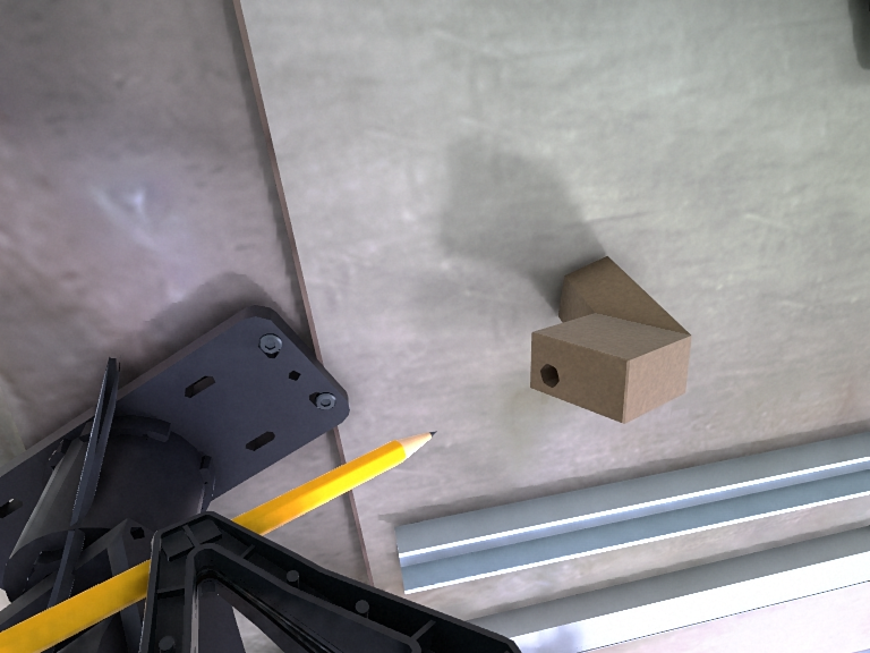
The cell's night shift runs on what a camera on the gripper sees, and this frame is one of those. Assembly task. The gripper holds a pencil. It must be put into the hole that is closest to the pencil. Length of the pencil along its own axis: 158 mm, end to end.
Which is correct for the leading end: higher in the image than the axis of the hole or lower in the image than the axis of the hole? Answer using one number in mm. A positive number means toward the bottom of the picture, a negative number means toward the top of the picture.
3.9
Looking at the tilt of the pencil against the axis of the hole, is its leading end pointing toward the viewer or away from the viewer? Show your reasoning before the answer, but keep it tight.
If it were straight, the pencil would be seen about 56° from end-on
It's seen about 55° from end-on
Its back end leans 56 - 55 = 1° toward the viewer, so its leading end points away from the viewer
=> away
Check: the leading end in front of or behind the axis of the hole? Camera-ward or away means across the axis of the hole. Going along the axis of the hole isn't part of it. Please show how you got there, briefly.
Leading end at (437, 431), hole at (549, 375)
Gap along the axis ≈ 51.4 mm
Pushed straight in, it lands at (545, 388)
Its miss has a component of 8.5 px away from the viewer
Scale that way ≈ 1.97 px/mm
Offset = 8.5 / 1.97 = 4.3 mm
=> behind
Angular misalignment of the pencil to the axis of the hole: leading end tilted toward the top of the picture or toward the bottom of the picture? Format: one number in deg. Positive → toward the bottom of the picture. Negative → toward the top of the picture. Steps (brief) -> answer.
Leading end at (437, 431)
50 mm back along its center line: (298, 501)
If it were straight, that would be at (291, 488)
The difference has a component of 14.7 px toward the bottom of the picture
At about 3.87 px/mm, that's 14.7 / 3.87 = 3.8 mm
Its back end leans asin(3.8 / 50) = 4° that way, so its leading end points toward the top of the picture
=> -4
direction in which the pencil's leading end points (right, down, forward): [0.73, -0.26, 0.63]
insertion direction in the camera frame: [0.78, -0.20, 0.60]
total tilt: 5°
